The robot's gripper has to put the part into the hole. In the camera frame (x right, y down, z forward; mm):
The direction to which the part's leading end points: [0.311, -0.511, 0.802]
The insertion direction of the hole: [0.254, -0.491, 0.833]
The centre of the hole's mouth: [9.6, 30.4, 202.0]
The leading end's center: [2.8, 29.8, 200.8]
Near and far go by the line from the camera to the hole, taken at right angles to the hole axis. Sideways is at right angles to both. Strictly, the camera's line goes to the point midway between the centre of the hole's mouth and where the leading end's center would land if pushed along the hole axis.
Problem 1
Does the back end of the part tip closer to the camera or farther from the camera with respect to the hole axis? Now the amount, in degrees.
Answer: 3° farther
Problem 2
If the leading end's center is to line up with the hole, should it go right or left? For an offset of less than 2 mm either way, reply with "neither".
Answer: Right
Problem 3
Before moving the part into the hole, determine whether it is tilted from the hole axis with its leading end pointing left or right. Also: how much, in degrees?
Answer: 3° right
